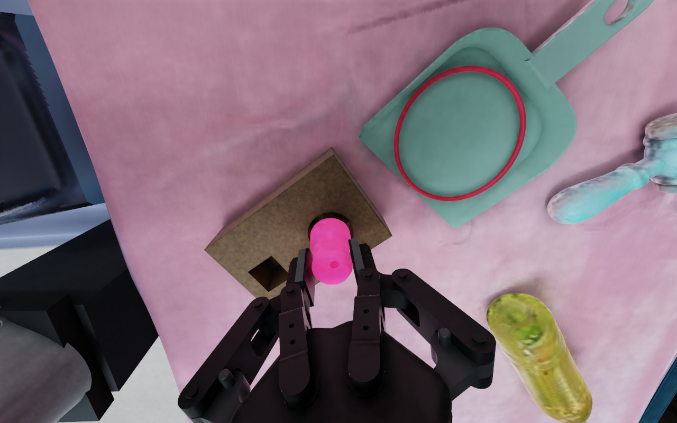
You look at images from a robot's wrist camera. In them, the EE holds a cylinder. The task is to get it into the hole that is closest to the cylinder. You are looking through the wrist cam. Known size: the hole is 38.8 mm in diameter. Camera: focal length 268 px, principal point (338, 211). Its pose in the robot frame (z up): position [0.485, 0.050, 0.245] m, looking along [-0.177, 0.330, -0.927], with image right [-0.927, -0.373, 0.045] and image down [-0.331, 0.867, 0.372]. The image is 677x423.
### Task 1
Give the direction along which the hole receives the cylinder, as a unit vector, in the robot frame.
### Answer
[0.00, 0.00, -1.00]

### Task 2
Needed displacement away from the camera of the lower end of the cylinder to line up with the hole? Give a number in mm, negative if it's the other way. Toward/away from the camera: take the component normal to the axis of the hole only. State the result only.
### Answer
0.1

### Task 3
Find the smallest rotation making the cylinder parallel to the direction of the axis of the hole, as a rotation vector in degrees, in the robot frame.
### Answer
[4, 3, 0]

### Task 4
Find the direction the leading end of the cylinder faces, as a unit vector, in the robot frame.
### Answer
[0.05, -0.07, -1.00]

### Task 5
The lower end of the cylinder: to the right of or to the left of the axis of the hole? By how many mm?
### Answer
left, 0.6 mm

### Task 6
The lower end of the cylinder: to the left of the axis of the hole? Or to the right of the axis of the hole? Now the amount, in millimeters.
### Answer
left, 0.6 mm

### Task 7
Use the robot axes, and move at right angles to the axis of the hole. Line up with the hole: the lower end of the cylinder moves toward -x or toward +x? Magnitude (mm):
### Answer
-x, 0.5 mm

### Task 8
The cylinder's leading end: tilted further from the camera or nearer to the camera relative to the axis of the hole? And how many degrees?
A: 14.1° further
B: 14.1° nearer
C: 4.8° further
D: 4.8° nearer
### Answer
D

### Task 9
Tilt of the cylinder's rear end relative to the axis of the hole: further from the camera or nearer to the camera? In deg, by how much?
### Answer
further, 4.8°
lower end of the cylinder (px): (330, 234)
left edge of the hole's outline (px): (307, 234)
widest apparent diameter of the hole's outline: 46 px
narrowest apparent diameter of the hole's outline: 41 px
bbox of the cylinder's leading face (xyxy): [310, 217, 349, 250]
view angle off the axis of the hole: 26.5°
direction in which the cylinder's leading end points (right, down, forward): [-0.06, -0.45, 0.89]
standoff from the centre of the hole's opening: 1.7 mm
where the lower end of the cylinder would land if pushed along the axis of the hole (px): (330, 233)
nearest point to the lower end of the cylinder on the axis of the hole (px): (330, 234)
